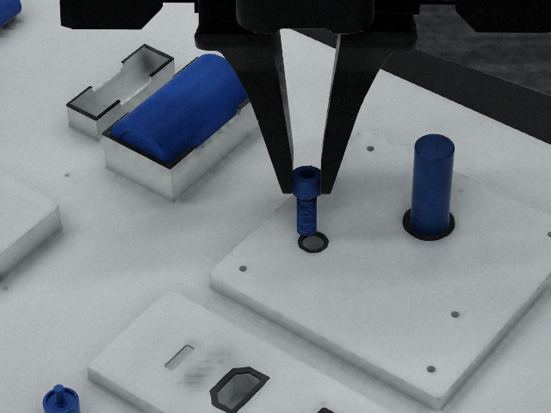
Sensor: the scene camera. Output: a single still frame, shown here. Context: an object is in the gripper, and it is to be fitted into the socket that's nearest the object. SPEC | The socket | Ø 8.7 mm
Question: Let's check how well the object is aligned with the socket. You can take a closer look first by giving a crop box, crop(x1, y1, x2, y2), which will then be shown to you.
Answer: crop(250, 160, 350, 260)
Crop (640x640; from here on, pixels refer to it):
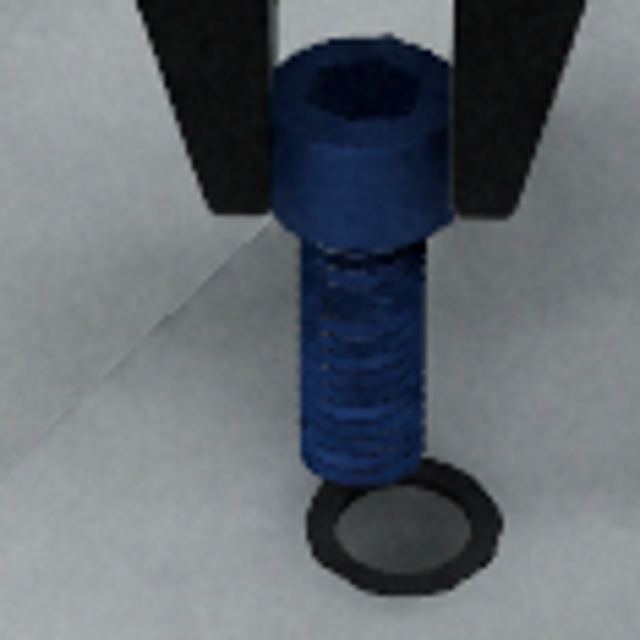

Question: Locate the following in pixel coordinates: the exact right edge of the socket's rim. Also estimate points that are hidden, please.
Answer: (472, 524)

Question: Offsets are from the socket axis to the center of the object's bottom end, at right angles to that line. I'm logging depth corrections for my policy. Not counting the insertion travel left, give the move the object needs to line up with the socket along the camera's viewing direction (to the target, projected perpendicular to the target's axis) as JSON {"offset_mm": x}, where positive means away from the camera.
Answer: {"offset_mm": -5.1}

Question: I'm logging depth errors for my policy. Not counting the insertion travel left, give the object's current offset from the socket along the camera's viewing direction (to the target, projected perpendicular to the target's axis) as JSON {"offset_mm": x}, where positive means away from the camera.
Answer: {"offset_mm": 5.1}

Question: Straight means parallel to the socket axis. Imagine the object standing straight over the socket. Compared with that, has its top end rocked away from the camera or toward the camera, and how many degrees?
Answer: Away from the camera, 8.0 degrees.

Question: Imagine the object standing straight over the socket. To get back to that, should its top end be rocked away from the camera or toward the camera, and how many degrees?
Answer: Toward the camera, 8.0 degrees.

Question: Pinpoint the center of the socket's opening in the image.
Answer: (403, 524)

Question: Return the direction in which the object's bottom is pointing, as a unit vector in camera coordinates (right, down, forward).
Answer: [0.00, 0.81, 0.58]

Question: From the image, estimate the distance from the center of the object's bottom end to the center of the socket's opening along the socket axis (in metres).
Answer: 0.0012

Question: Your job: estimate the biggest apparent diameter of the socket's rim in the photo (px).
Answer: 136

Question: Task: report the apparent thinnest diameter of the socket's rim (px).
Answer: 97

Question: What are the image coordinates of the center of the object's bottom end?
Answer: (362, 455)

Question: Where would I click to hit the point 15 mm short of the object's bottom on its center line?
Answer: (364, 265)

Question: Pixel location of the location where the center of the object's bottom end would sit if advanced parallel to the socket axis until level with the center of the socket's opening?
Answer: (362, 469)

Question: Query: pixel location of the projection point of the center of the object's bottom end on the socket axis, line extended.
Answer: (403, 511)
